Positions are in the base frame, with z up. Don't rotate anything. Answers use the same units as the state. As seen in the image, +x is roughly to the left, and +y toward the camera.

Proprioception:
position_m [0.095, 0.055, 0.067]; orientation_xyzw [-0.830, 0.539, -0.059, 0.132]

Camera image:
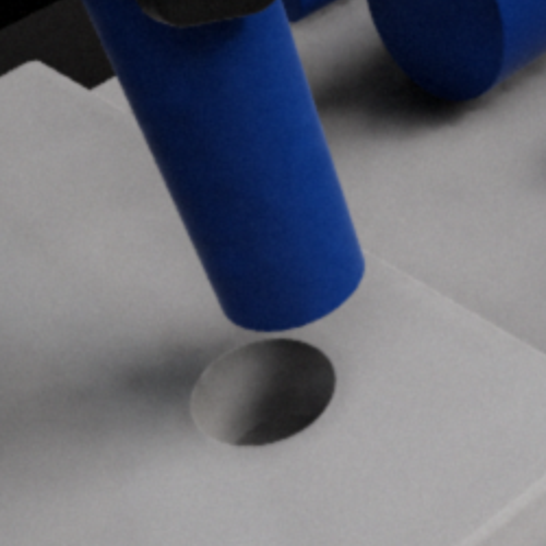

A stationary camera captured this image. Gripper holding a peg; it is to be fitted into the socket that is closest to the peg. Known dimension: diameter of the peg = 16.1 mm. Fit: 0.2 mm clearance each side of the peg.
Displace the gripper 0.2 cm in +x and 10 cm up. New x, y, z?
[0.097, 0.055, 0.167]
